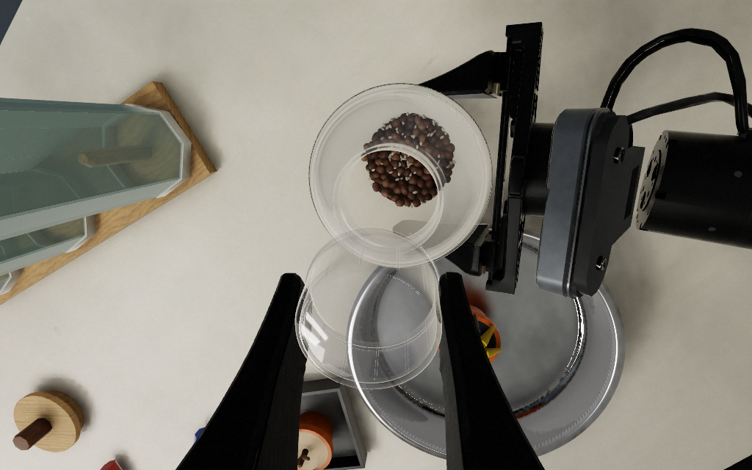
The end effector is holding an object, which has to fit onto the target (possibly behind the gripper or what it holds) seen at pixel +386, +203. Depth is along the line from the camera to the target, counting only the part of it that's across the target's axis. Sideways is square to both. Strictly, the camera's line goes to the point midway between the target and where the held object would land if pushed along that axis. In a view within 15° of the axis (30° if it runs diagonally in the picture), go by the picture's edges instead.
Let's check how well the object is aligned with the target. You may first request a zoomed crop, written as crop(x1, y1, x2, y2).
crop(140, 30, 560, 450)
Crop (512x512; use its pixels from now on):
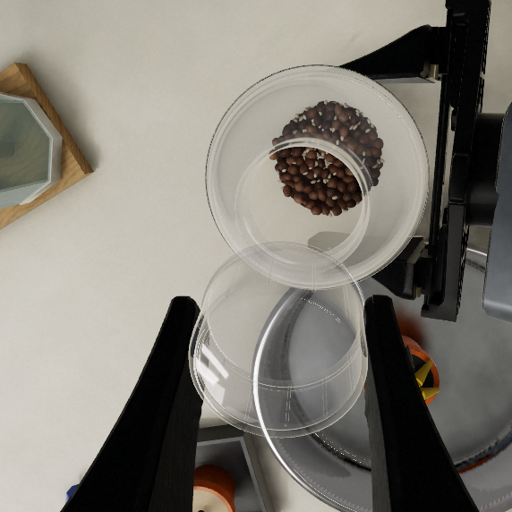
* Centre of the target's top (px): [300, 210]
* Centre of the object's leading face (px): [283, 317]
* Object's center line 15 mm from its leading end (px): [279, 346]
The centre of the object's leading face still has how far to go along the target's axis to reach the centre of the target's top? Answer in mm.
Hard to tell from nearly end-on: probably 12 to 28 mm. A side view would help.
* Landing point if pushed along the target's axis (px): [290, 296]
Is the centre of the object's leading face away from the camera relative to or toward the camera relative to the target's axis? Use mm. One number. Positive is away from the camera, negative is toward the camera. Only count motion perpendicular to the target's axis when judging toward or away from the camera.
27.1
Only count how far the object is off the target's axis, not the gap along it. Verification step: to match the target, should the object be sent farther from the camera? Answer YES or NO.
NO
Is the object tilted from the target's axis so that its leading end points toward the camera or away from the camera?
Toward
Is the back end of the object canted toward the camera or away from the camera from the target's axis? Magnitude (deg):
Away, 4 degrees
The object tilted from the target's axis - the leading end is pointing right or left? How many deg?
Left, 6 degrees
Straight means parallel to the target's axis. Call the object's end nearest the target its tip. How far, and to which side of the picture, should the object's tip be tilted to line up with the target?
6° to the right
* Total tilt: 7 degrees
